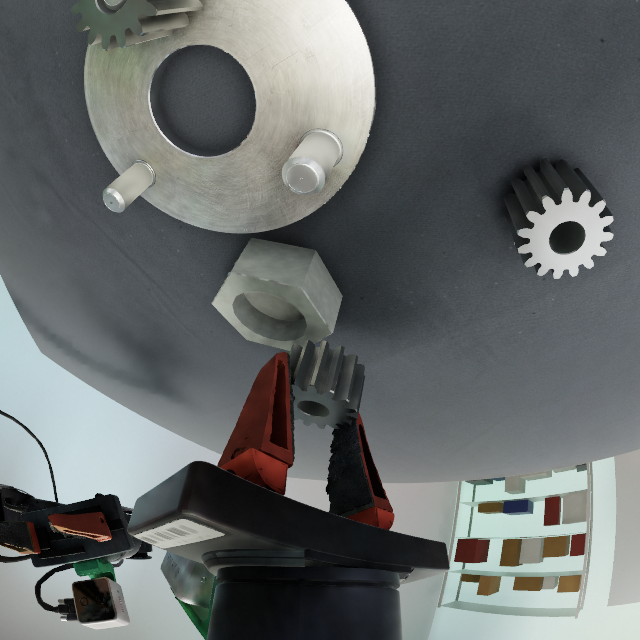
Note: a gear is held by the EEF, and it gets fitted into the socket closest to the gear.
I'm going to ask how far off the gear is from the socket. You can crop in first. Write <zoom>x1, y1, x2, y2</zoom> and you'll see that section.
<zoom>140, 170, 480, 510</zoom>
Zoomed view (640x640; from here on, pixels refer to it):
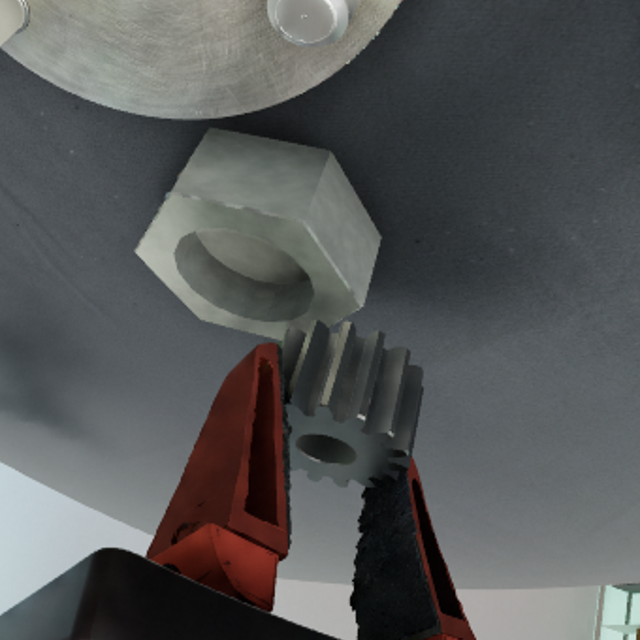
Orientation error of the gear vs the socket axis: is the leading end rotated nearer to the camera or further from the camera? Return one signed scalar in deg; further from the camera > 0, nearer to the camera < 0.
+7
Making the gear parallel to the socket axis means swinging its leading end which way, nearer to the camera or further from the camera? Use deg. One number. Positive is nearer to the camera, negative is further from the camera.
+7
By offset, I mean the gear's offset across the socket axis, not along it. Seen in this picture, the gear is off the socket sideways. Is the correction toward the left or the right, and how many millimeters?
Toward the left, 36.4 mm
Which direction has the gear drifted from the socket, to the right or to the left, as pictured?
It has drifted to the right.
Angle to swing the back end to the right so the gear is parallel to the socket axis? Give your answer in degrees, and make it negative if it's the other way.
+1
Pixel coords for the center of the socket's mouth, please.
(242, 279)
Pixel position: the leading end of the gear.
(348, 370)
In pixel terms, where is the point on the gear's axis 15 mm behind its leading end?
(335, 416)
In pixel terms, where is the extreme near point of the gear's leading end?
(371, 326)
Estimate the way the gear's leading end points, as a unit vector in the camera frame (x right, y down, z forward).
[0.23, -0.70, 0.67]
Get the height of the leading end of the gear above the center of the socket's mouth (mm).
18.3
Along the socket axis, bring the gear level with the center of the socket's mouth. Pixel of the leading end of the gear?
(362, 316)
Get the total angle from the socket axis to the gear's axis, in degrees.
7
